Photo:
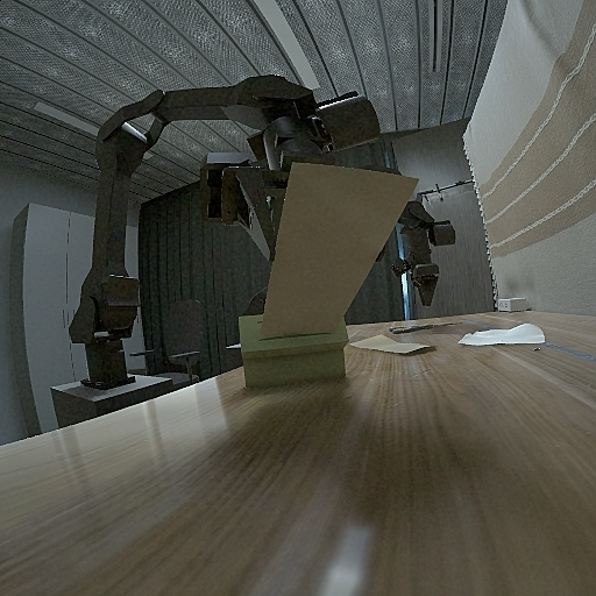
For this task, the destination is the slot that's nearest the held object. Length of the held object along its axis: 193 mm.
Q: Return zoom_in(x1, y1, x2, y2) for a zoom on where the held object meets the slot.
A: zoom_in(200, 150, 430, 380)
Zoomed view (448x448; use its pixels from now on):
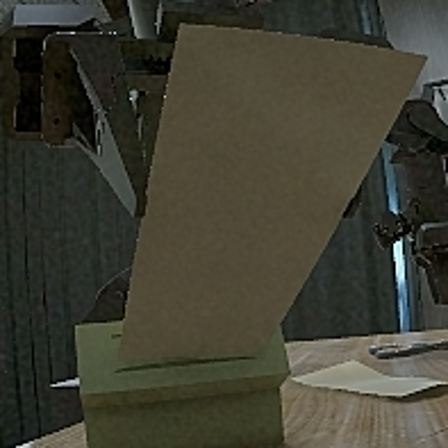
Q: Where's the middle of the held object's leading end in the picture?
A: [191, 356]
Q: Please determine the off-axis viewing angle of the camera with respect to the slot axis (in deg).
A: 22°
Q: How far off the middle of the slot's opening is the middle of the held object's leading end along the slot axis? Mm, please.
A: Unclear from this far: roughly 5 to 38 mm. A closer look would settle it.
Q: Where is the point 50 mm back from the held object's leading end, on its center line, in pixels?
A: [211, 307]
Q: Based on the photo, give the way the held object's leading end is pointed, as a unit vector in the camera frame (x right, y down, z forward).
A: [-0.18, 0.56, 0.81]
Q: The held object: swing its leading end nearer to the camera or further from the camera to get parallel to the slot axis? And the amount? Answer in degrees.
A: Further, 7°
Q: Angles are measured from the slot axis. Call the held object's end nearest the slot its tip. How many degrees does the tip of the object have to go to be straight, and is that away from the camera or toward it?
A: 7°, away from the camera
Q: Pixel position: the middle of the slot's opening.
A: [189, 362]
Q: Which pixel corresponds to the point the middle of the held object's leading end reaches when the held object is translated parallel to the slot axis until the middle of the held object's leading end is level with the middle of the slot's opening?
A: [189, 363]
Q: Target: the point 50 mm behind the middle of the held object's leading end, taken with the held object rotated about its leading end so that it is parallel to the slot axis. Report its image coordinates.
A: [203, 316]
